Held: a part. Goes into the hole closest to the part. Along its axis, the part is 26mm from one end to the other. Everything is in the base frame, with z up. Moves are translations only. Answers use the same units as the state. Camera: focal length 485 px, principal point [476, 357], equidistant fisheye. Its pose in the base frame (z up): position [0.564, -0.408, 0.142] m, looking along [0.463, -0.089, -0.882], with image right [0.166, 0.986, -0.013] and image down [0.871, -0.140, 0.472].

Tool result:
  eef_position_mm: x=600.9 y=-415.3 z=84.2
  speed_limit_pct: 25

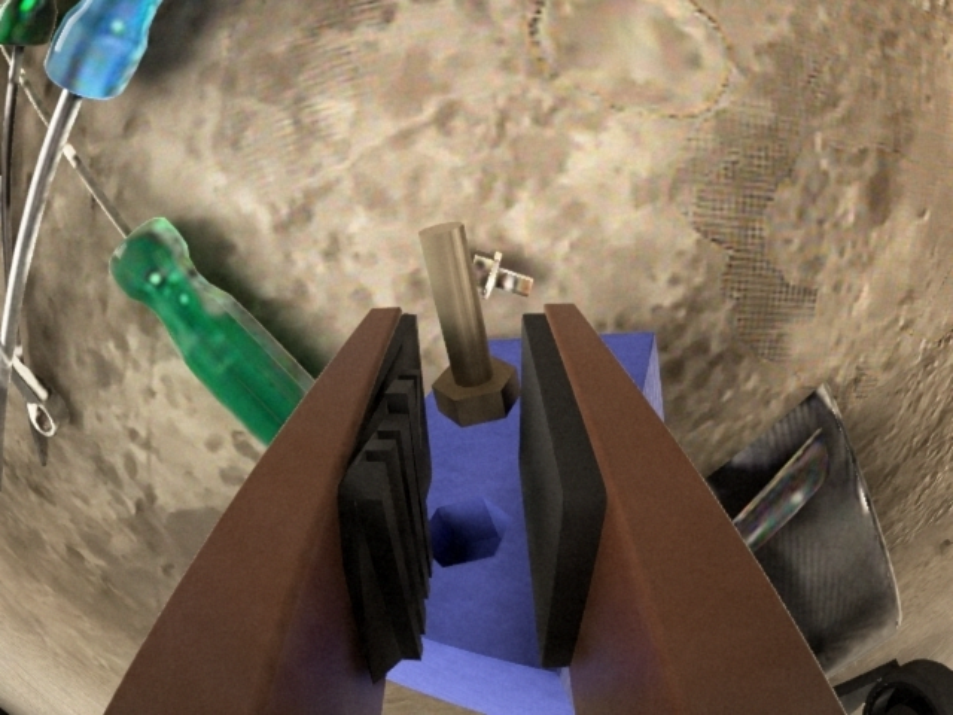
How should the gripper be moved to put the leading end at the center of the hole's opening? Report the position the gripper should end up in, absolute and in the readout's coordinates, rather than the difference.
x=630.3 y=-423.2 z=82.1
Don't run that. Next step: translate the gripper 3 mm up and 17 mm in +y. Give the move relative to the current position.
x=0.0 y=17.0 z=3.0
